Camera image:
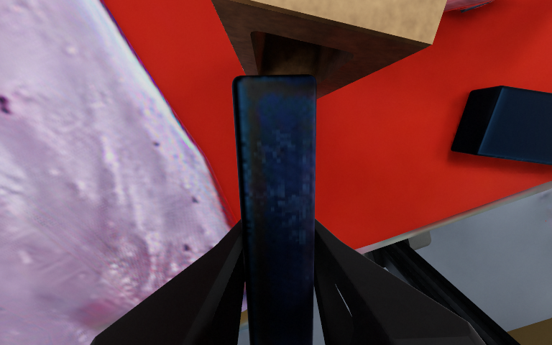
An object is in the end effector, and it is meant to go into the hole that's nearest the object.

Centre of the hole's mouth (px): (291, 70)
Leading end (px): (272, 90)
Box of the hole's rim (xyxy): [249, 28, 358, 89]
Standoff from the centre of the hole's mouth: 10.4 mm
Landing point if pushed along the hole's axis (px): (275, 70)
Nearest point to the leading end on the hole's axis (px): (287, 91)

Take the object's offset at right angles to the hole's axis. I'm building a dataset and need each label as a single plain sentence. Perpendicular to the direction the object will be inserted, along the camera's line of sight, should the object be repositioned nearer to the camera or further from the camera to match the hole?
It should be repositioned nearer to the camera.

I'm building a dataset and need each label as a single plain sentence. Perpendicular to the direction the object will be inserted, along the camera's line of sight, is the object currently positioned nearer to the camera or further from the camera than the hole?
It is positioned further from the camera.

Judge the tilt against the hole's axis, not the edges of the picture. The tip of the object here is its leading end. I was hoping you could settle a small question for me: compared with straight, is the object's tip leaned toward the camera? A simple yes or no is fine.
No

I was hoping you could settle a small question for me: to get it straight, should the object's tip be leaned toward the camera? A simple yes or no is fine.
Yes

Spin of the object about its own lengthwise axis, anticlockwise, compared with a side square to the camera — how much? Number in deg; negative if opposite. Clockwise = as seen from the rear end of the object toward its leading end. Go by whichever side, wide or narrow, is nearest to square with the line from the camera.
-1.8
